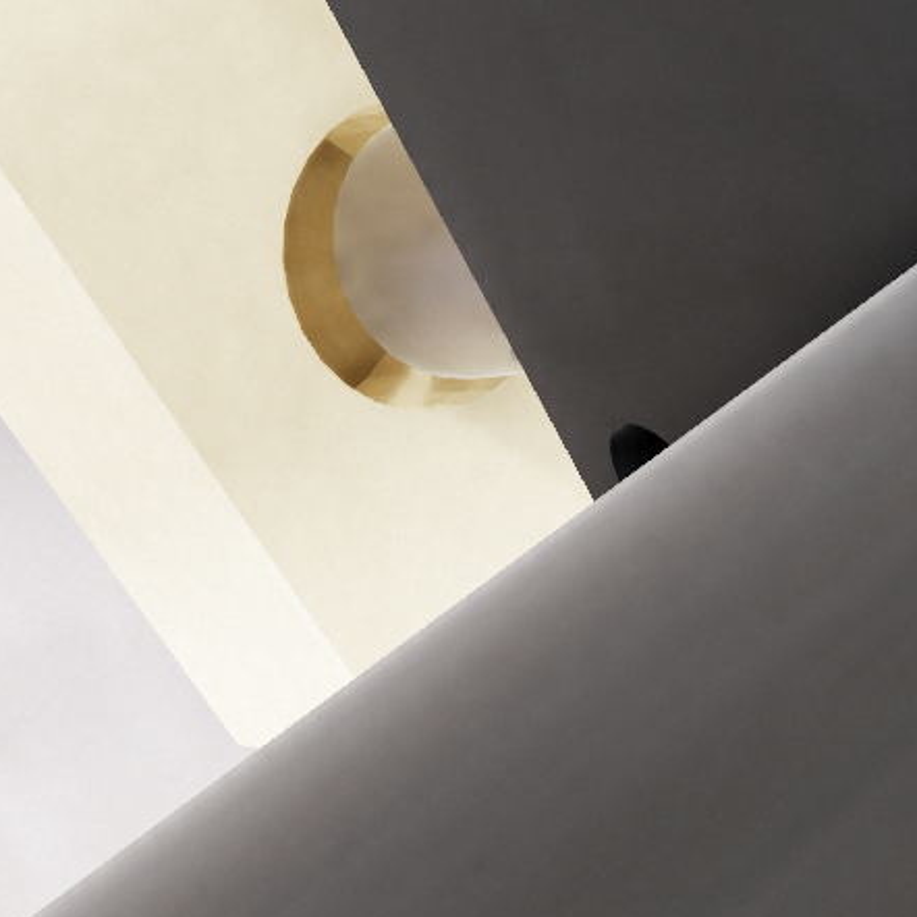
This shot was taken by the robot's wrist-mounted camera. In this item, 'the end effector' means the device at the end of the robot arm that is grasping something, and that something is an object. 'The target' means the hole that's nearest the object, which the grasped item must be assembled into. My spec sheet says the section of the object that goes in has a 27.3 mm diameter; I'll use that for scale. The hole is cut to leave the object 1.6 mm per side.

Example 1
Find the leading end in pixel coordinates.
(447, 244)

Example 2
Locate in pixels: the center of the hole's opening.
(424, 253)

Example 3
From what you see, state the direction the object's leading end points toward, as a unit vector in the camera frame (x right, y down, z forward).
[-0.67, 0.14, 0.73]

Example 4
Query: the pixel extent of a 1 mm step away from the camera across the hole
8.9

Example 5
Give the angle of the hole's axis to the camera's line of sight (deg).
32 deg

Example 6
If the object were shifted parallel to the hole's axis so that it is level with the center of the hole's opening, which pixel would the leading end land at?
(439, 245)

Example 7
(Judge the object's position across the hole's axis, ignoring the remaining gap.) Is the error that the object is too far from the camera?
Yes

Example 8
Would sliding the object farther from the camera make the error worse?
Yes

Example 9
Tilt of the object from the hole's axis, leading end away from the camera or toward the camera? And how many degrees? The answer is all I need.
away, 1 deg

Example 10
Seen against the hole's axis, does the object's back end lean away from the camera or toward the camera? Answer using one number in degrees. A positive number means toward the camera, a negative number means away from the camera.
1
